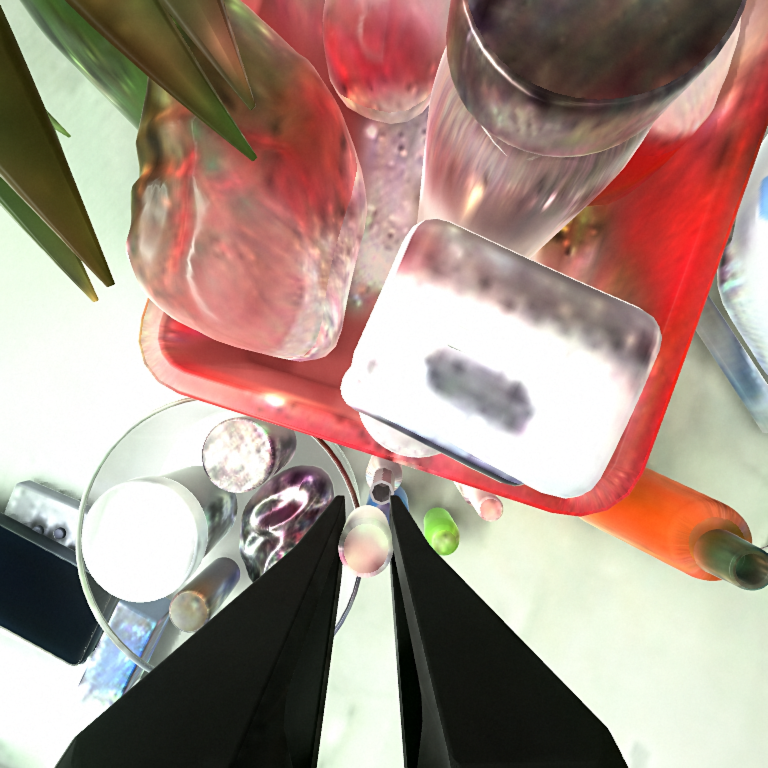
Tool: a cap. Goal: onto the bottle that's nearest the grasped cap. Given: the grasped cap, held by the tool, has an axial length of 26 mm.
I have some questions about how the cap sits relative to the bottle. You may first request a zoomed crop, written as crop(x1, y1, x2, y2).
crop(290, 430, 480, 620)
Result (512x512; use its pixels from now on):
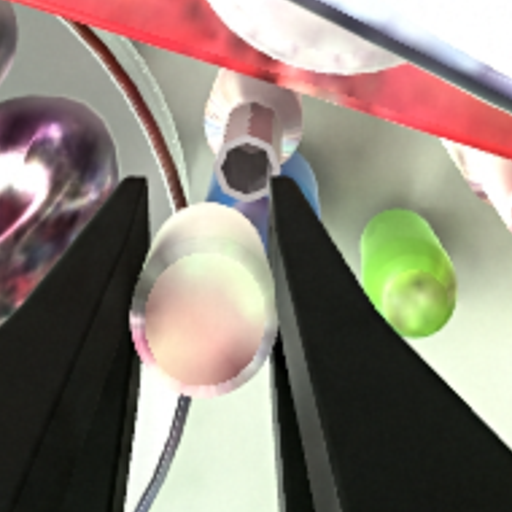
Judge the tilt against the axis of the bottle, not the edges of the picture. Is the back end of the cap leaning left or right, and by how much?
Right, 2.7°
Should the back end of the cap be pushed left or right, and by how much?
Left, 2.7°
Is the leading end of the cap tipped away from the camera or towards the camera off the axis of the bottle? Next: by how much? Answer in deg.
Away, 14.3°
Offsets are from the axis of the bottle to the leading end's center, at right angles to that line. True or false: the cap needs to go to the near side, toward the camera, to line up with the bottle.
True
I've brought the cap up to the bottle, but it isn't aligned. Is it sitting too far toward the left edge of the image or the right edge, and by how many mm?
The left edge, 4 mm
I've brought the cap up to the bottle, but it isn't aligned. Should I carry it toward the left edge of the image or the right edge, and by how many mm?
The right edge, 4 mm
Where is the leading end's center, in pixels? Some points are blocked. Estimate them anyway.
(207, 263)
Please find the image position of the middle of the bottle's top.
(247, 168)
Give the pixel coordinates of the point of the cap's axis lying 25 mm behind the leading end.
(205, 315)
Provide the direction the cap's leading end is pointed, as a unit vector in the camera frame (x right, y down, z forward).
[-0.05, 0.25, 0.97]
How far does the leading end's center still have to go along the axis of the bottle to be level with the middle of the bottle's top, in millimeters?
35 mm
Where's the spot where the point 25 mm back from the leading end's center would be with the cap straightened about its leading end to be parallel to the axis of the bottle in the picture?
(184, 372)
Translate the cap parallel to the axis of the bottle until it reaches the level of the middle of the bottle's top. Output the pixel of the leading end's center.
(226, 173)
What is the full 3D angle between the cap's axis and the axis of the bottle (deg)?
14.5°
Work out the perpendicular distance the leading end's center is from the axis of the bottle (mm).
4 mm
